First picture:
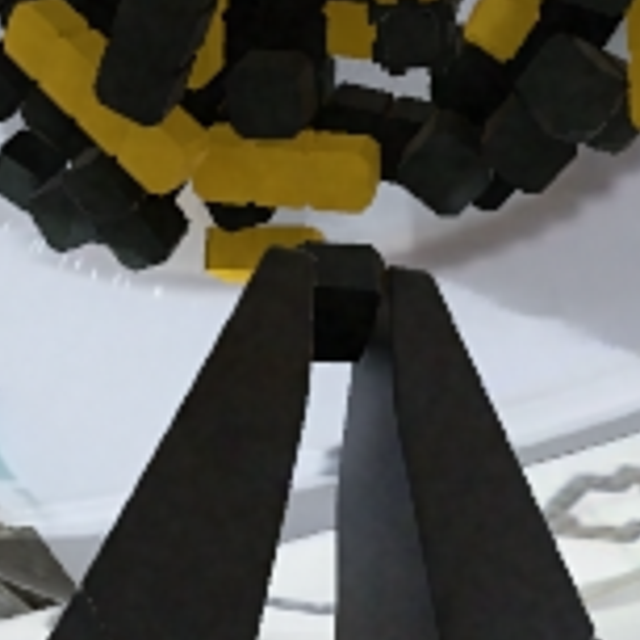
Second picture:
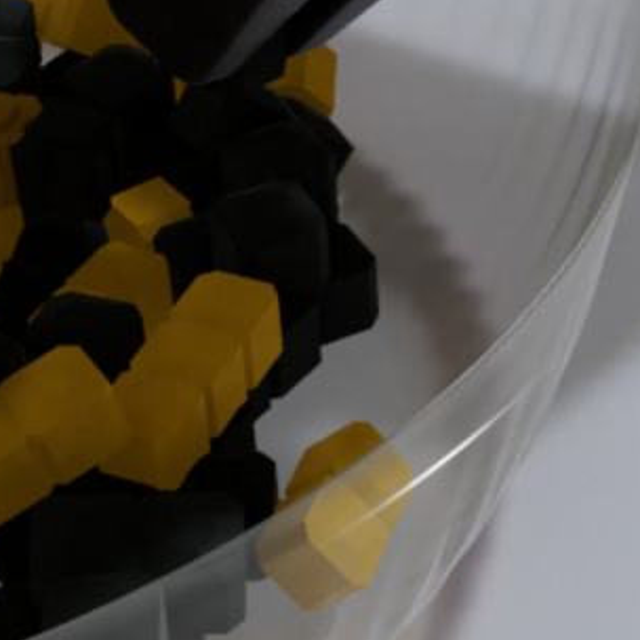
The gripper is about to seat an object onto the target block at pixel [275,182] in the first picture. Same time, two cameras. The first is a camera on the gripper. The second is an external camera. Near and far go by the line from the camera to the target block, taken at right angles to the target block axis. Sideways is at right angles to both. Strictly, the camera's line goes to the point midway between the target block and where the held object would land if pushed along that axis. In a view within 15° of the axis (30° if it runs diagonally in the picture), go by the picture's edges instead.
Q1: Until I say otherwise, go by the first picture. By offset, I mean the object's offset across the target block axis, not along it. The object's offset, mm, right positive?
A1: 9.5 mm

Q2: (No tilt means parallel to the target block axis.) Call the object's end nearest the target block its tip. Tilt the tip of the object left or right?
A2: Right

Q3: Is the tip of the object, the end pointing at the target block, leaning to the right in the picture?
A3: No

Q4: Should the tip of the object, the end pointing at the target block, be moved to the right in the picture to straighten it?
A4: Yes

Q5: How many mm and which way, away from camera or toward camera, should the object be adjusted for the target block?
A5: 5.3 mm away from the camera.
